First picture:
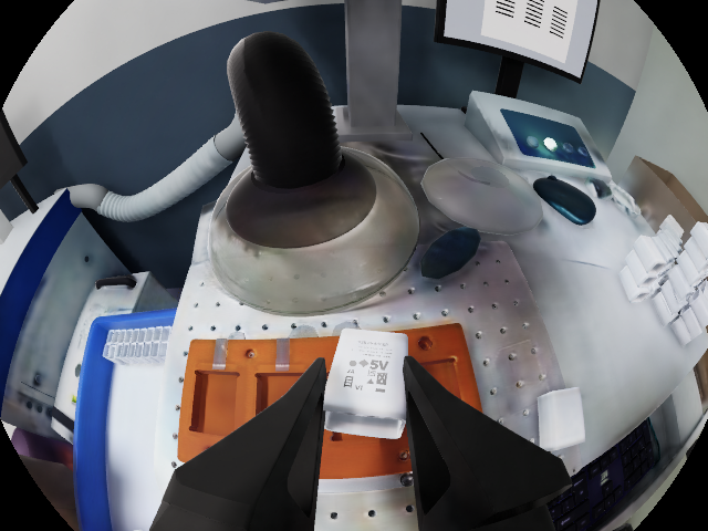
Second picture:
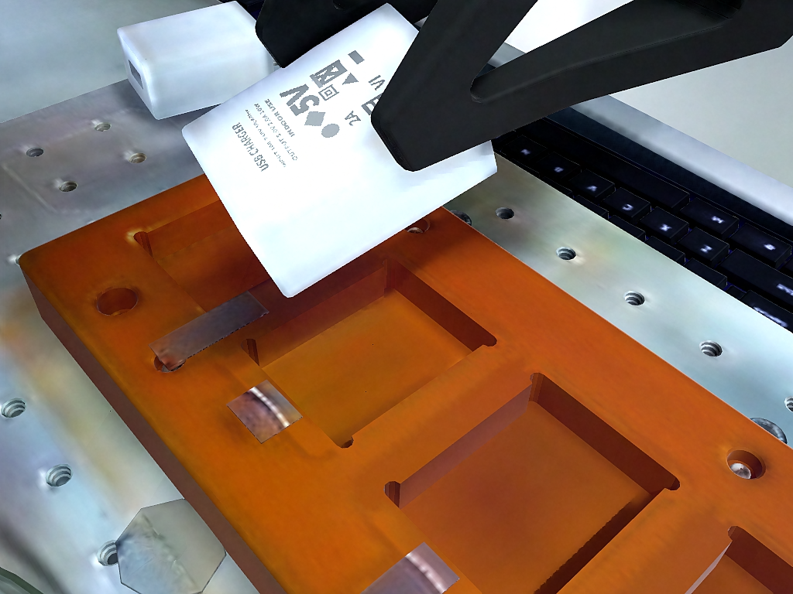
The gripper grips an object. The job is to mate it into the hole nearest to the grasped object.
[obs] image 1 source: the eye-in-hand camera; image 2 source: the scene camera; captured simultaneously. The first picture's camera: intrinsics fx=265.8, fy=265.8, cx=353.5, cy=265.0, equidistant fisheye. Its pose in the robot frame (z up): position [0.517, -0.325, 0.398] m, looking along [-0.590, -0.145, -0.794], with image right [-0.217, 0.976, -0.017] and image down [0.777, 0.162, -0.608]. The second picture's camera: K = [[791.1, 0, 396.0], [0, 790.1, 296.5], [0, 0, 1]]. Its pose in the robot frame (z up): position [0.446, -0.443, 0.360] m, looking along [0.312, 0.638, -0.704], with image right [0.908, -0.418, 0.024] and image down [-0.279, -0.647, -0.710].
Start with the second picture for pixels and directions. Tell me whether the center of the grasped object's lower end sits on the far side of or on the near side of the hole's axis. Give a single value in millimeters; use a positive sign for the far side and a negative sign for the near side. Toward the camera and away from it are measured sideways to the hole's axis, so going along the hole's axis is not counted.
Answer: +4

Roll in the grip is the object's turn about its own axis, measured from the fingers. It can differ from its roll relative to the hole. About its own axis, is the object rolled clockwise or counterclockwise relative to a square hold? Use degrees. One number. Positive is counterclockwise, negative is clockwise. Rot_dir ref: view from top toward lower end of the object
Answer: -9

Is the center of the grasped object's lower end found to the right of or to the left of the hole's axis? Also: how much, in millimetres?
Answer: 3 mm left

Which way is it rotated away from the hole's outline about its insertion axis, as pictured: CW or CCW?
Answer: CW

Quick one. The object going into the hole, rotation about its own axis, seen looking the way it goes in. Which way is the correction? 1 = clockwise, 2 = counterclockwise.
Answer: 2

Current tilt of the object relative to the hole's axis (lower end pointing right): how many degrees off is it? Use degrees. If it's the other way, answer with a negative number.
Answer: +16

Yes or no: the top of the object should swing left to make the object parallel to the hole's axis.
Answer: no

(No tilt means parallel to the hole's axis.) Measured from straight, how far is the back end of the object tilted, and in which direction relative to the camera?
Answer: 12°, toward the camera

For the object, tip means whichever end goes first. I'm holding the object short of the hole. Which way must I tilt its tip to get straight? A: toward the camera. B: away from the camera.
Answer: A
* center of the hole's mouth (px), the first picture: [358, 404]
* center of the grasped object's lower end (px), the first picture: [368, 393]
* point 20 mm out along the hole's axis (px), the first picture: [358, 399]
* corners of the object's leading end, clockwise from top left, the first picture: [343, 354], [403, 360], [398, 439], [324, 429]
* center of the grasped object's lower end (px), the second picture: [355, 188]
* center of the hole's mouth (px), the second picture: [369, 342]
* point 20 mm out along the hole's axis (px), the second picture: [369, 280]
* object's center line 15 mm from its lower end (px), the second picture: [332, 136]
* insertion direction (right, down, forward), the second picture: [-0.02, 0.71, 0.70]
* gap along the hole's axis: 41 mm
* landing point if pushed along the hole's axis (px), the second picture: [358, 330]
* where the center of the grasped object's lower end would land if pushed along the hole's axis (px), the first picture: [365, 404]
